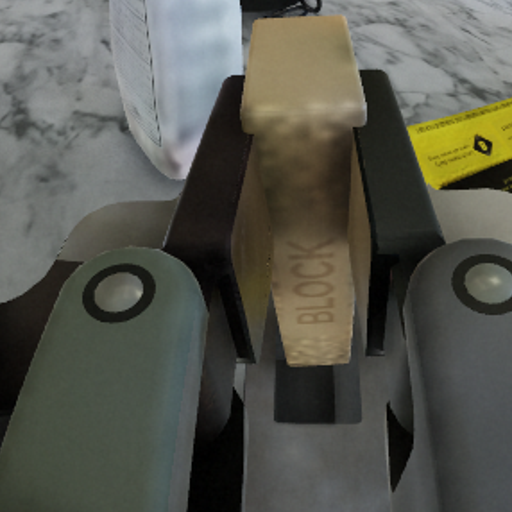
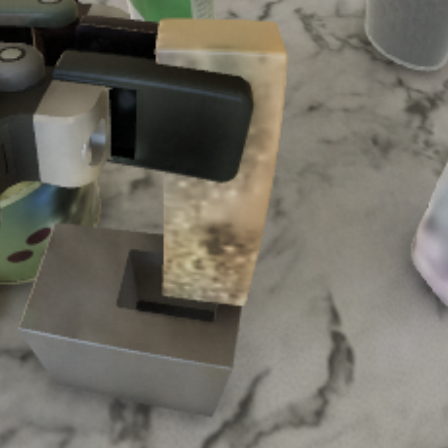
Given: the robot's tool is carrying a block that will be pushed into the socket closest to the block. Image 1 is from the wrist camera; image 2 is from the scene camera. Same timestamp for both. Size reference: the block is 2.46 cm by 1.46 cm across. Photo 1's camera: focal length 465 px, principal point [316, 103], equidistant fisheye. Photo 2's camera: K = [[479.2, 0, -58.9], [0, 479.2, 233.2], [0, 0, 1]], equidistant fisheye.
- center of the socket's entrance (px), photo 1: [317, 365]
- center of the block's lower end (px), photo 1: [316, 321]
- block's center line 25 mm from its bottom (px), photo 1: [312, 268]
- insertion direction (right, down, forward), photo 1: [-0.13, 0.79, 0.60]
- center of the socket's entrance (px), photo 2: [170, 283]
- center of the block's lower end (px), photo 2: [205, 281]
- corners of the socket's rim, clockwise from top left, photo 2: [129, 249], [223, 260], [214, 322], [115, 306]
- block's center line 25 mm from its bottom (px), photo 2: [213, 221]
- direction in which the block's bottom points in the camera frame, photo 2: [0.33, 0.67, 0.67]
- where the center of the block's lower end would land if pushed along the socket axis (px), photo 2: [205, 287]
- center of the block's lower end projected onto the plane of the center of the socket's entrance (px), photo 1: [314, 327]
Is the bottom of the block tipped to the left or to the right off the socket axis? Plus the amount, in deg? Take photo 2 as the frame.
2.4 deg left
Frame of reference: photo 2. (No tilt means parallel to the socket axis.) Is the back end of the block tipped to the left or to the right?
right
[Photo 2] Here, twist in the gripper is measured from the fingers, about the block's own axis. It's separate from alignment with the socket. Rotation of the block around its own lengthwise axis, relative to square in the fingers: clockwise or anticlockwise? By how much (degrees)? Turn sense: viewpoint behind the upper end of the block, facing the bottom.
1.6 deg anticlockwise
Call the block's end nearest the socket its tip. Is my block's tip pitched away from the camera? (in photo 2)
No.
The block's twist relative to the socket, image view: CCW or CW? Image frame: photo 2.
CCW
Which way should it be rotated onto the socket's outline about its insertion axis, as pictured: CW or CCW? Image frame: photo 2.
CW
